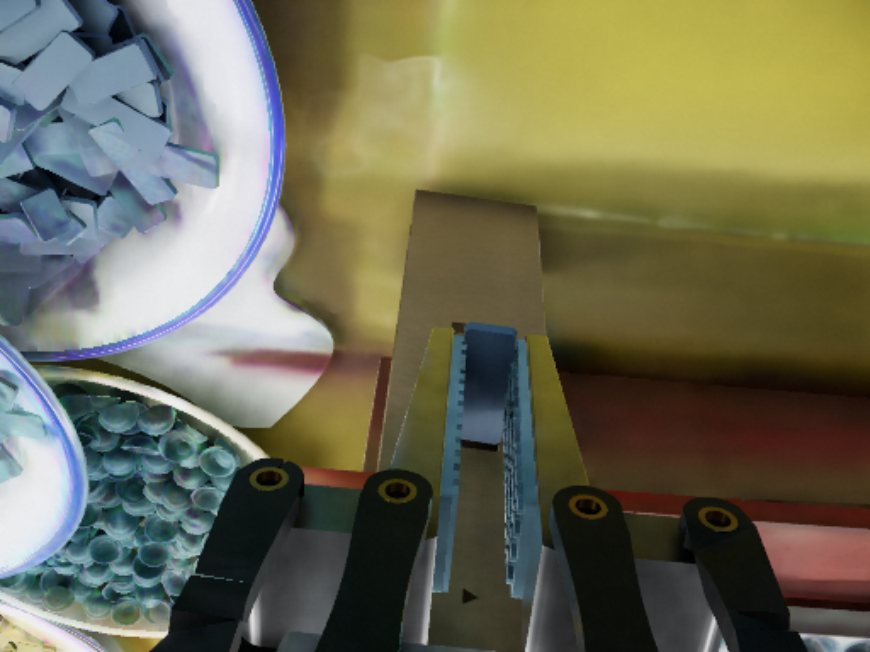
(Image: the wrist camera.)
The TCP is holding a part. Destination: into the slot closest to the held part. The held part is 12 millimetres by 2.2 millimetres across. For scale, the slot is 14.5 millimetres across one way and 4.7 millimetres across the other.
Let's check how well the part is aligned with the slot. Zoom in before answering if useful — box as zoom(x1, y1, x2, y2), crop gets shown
zoom(350, 290, 630, 570)
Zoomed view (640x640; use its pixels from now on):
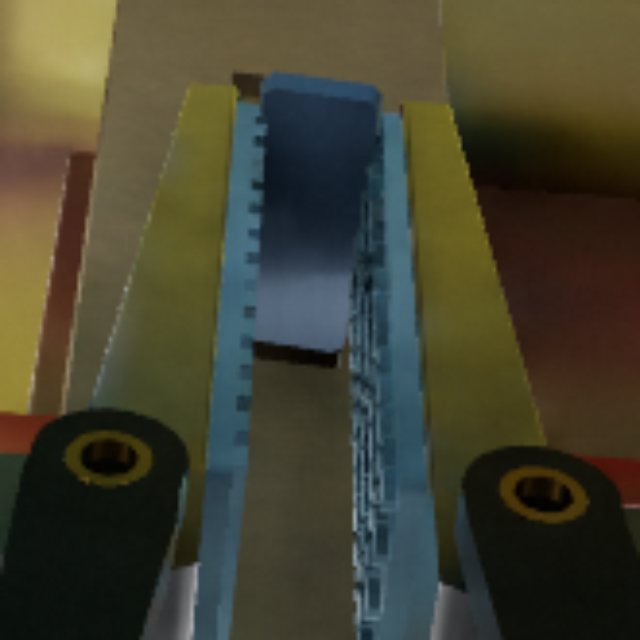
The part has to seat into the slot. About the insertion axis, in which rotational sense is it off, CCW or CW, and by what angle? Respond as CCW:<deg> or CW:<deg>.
CW:6
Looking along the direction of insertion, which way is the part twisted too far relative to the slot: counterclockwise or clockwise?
clockwise
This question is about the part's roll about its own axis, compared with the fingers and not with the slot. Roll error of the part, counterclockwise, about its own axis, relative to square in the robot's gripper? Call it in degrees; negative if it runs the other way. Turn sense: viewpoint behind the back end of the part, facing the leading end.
-4
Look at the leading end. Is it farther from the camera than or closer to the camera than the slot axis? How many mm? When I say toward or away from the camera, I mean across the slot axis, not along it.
closer, 6.7 mm
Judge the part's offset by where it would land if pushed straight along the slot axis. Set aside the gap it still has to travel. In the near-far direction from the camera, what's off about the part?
It's too near the camera.
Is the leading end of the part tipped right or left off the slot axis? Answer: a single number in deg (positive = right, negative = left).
4
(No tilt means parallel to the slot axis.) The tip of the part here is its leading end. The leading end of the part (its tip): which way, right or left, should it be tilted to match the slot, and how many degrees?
Left, 4°
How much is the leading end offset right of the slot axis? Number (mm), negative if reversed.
1.1
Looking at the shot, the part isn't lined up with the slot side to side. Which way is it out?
Right
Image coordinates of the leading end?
[290, 341]
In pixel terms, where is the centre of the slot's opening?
[278, 346]
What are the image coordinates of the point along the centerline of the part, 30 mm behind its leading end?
[318, 120]
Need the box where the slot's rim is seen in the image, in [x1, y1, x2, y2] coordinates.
[215, 323, 341, 368]
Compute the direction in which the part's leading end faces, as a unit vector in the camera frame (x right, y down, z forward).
[-0.06, 0.80, 0.60]
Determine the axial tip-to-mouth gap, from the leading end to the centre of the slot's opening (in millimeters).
7.7 mm
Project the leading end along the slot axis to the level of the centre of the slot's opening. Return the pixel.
[279, 390]
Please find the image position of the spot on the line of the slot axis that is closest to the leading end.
[289, 297]
